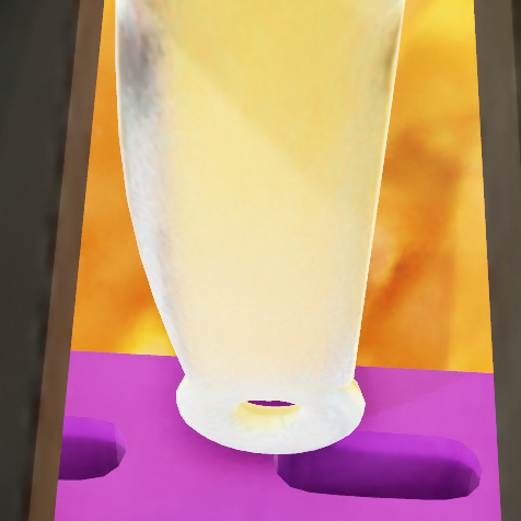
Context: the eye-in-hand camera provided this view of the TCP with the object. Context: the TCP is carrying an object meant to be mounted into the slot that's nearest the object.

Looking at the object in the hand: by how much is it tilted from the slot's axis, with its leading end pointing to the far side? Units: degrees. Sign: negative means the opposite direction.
+12
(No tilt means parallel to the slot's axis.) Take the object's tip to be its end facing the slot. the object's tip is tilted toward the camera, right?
no
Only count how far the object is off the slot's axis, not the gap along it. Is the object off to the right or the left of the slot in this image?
The left
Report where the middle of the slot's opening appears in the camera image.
(377, 464)
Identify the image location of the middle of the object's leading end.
(269, 443)
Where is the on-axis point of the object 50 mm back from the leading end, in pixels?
(273, 197)
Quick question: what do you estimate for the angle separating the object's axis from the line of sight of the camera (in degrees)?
26°
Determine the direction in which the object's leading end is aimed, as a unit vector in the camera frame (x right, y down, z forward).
[-0.02, 0.63, 0.77]
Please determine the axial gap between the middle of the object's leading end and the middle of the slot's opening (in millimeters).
3 mm
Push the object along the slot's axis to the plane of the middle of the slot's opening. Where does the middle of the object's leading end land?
(269, 459)
